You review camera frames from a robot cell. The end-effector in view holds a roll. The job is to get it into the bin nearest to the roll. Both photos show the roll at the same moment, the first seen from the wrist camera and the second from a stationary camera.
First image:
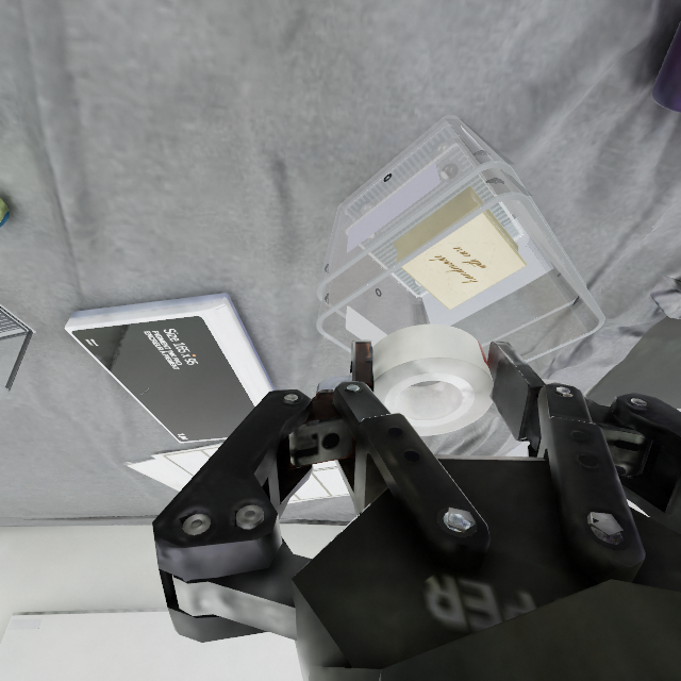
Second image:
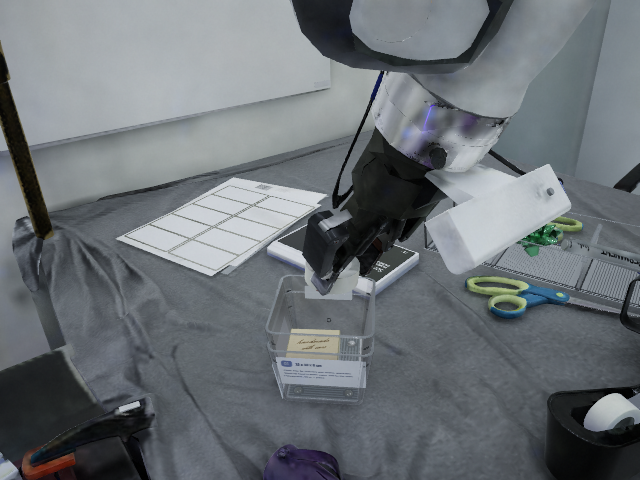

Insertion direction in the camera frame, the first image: [-0.03, -0.77, 0.64]
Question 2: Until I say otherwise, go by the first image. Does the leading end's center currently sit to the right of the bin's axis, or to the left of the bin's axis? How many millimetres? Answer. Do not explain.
21 mm left
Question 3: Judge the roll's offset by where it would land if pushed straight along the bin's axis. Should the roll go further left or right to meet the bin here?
right
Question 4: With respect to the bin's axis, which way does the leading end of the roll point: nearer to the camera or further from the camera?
Further
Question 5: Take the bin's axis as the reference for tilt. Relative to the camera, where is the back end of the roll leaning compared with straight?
Toward the camera
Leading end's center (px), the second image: (331, 278)
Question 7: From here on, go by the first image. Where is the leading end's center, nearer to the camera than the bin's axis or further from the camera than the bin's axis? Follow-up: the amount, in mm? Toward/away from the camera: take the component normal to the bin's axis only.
3 mm further
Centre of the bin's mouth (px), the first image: (461, 325)
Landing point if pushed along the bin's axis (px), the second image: (331, 291)
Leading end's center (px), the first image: (423, 367)
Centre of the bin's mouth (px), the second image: (323, 303)
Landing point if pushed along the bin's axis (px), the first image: (417, 339)
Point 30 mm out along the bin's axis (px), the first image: (477, 380)
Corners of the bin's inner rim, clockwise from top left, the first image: (314, 325), (514, 190), (604, 326), (431, 402)
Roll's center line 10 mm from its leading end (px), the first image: (426, 384)
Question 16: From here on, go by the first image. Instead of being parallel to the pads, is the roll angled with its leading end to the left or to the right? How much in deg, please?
1 deg left
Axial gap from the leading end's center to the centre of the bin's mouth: 16 mm
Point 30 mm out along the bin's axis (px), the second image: (322, 277)
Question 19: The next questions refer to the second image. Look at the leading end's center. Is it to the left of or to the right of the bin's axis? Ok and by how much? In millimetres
8 mm right
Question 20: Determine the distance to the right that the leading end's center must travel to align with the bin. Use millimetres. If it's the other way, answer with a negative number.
-8
